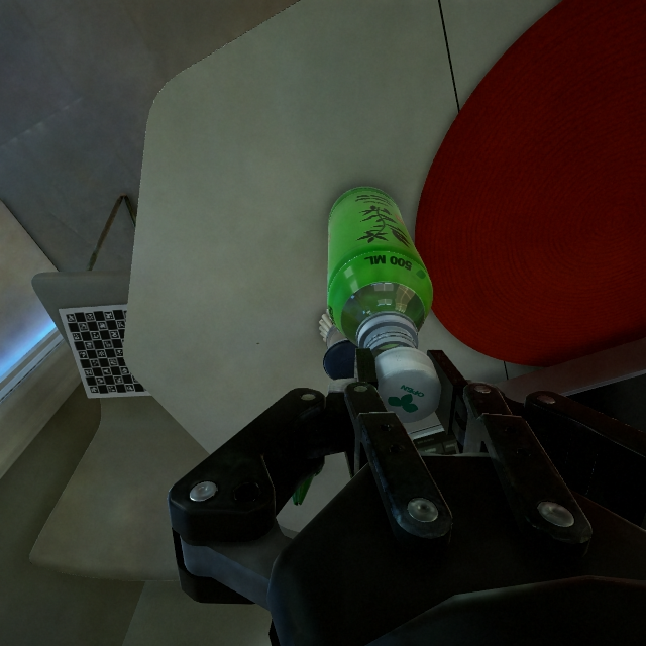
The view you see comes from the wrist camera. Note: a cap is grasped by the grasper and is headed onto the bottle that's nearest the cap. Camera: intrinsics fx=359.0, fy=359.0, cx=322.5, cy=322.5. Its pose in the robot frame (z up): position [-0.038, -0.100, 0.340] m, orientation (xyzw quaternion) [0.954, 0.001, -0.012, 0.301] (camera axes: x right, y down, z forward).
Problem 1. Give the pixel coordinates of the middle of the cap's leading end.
(400, 373)
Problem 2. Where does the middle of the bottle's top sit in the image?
(391, 361)
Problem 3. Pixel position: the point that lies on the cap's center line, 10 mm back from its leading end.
(404, 387)
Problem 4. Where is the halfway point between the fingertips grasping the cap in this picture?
(397, 368)
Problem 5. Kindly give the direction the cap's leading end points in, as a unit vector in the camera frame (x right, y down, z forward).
[0.03, -0.48, 0.88]
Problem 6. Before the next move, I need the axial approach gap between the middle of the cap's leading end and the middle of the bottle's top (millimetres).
12.5 mm
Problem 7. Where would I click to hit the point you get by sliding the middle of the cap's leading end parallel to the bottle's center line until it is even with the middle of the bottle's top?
(396, 355)
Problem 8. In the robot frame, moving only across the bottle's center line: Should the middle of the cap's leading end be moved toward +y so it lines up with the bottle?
no
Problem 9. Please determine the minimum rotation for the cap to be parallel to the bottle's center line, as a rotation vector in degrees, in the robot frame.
[6, 0, 0]
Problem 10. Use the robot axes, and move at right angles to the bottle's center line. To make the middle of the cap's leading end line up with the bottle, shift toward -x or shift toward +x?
-x
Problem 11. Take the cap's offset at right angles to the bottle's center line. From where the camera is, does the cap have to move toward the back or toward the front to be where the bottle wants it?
back
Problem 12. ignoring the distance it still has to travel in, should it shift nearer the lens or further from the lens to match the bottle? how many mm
further from the lens, 3.2 mm
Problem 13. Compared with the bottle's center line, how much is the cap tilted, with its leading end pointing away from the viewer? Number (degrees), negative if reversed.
6.2
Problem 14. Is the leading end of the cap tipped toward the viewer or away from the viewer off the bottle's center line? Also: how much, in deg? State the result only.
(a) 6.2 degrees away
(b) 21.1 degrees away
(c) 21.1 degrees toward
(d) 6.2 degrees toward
a
